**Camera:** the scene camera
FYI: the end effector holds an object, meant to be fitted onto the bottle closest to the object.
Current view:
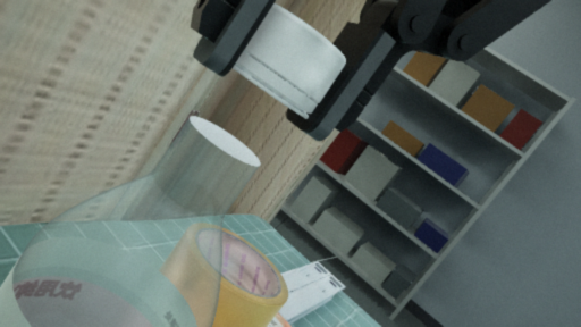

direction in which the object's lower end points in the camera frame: [-0.57, 0.81, 0.12]
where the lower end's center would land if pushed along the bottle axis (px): (227, 143)
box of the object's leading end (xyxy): [221, 59, 306, 119]
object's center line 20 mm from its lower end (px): (303, 33)
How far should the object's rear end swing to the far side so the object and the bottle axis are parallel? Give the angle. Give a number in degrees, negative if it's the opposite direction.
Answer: -3
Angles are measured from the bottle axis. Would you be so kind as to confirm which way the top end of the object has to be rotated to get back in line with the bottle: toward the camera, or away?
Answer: Toward
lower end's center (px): (264, 89)
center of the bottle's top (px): (225, 140)
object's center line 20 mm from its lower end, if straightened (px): (304, 33)
